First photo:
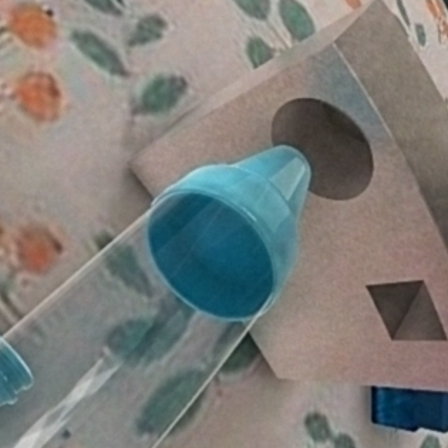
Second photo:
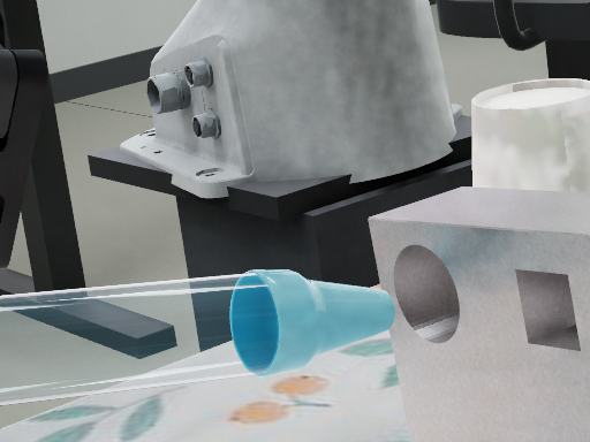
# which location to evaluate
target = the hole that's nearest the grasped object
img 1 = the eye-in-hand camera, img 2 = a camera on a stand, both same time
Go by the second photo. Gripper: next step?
Swing the grasped object's back end 12° toward the bottom of the picture, pivoting on its leading end. Move the grasped object 3.5 mm nearer to the camera. Then slide it straight in.
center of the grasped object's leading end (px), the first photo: (289, 167)
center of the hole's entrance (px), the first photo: (320, 150)
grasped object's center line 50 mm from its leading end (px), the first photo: (197, 270)
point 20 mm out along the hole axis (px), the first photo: (288, 190)
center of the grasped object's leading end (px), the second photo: (386, 310)
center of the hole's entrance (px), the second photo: (426, 294)
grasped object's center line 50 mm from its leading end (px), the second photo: (241, 325)
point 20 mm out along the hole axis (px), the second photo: (374, 312)
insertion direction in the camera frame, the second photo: [0.81, -0.26, 0.53]
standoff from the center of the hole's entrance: 13.4 mm
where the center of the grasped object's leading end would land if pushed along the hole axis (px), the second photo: (420, 297)
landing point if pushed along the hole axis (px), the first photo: (310, 142)
